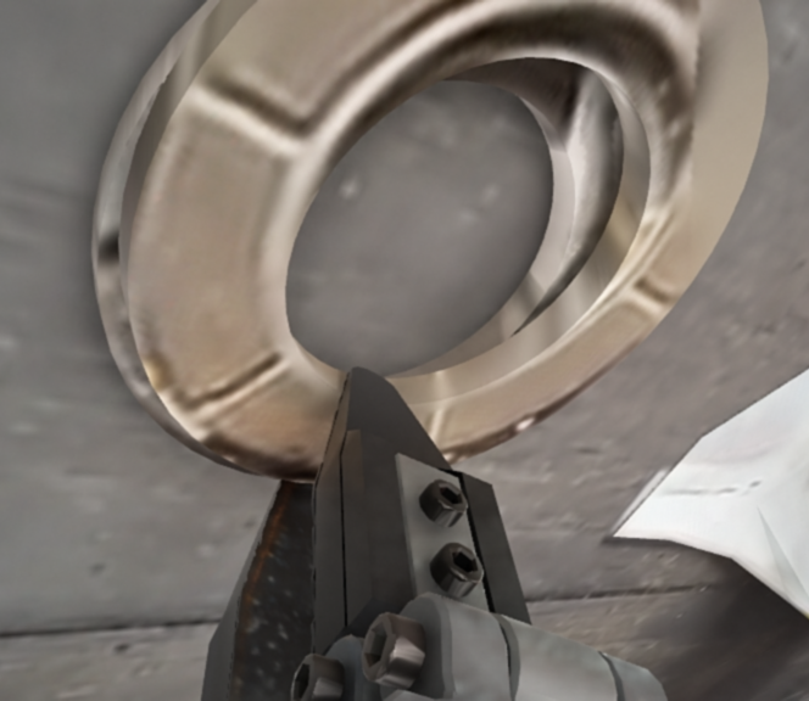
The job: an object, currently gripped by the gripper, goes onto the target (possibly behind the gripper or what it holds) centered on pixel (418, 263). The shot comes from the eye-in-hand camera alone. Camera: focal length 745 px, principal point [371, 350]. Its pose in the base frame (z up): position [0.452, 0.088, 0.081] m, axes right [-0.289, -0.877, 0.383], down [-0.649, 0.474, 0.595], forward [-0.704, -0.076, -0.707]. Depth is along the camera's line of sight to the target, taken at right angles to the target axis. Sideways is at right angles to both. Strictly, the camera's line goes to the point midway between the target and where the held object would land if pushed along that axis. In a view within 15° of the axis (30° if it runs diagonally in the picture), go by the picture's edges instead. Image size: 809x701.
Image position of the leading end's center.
[457, 234]

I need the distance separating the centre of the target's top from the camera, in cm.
12.7 cm

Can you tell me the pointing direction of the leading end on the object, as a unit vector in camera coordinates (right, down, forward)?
[-0.38, -0.64, 0.66]

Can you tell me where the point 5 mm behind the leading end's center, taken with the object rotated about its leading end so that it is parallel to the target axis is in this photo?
[472, 250]

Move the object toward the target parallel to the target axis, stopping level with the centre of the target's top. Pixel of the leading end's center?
[441, 218]

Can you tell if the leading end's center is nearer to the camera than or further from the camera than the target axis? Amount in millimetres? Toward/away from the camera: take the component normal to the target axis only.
Nearer, 4 mm

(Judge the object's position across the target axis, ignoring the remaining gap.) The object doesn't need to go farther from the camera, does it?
Yes, it does.

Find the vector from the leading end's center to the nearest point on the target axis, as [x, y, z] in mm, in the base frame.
[-6.2, 6.1, 0.0]

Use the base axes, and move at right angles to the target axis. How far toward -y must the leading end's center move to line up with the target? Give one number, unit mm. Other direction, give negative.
-6

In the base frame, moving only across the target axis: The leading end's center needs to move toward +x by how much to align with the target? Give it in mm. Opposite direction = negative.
-6

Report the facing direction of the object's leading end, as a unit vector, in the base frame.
[0.06, -0.02, -1.00]

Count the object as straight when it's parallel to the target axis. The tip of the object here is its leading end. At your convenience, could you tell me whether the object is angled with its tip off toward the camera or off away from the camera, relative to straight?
Toward

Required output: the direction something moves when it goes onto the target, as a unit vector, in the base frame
[0.00, 0.00, -1.00]
